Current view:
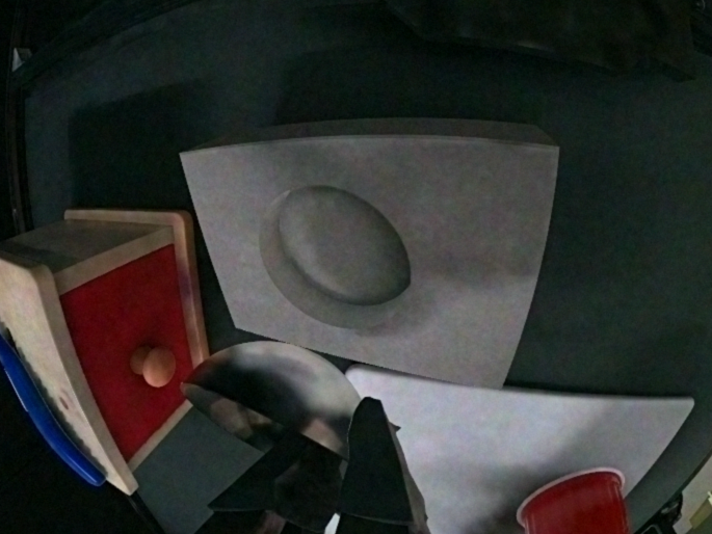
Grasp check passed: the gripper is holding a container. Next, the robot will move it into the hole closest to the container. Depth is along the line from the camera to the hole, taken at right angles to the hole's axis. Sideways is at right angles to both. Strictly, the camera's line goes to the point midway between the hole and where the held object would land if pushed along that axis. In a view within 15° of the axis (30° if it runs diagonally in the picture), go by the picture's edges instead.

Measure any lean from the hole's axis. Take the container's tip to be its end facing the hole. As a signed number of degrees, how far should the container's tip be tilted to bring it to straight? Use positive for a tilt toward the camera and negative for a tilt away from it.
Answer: -7.6°

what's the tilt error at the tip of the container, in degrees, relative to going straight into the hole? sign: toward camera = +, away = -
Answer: +7.6°

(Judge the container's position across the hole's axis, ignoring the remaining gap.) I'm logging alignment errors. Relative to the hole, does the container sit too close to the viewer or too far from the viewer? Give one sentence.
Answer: It sits too far from the viewer.

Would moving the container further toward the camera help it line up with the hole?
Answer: Yes

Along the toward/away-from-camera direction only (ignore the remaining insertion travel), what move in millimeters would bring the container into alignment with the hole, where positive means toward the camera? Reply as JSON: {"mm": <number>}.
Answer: {"mm": 10.1}

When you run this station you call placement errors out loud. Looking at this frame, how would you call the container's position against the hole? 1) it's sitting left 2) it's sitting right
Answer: 2

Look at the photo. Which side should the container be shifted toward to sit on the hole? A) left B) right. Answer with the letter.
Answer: A

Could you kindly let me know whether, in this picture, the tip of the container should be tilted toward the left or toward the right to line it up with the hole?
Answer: The tip should be tilted toward the right.

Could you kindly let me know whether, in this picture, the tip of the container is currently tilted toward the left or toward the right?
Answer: The tip is tilted toward the left.
